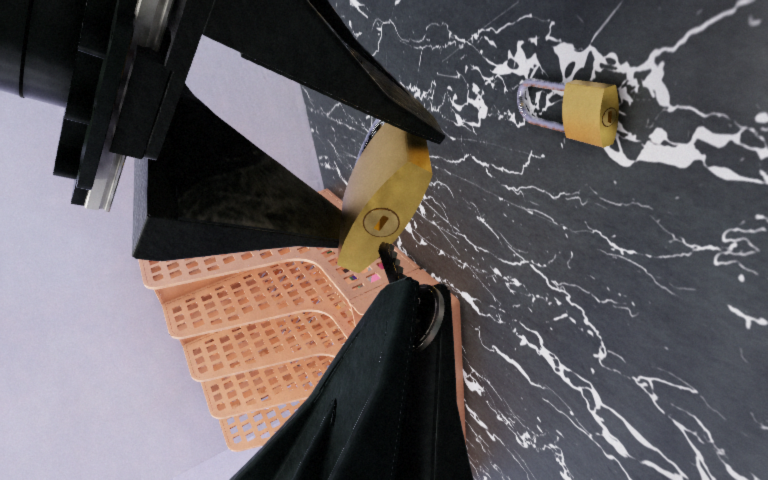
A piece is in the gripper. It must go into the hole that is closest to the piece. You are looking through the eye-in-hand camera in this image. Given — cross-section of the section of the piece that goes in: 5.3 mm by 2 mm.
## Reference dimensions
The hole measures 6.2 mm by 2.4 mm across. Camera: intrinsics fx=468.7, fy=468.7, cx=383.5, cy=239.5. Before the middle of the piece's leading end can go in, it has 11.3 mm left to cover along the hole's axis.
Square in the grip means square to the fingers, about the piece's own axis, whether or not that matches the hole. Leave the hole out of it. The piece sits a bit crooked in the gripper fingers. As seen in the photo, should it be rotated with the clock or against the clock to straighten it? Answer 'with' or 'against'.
against

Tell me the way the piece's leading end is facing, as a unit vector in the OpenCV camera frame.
[-0.22, -0.56, 0.80]

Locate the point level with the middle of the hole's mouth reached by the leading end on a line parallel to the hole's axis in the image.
(382, 222)

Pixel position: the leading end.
(382, 244)

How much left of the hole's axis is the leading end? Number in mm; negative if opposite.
0

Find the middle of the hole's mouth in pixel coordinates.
(381, 223)

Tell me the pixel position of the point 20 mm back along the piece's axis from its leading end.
(399, 287)

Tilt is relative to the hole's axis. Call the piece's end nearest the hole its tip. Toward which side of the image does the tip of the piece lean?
Left

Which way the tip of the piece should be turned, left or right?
It should be turned to the right.

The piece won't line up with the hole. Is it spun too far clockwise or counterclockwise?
It's spun 10° too far clockwise.

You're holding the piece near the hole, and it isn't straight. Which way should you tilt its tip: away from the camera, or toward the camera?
toward

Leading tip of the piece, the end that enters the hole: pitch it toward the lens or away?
Toward the lens

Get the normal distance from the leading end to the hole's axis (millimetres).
1
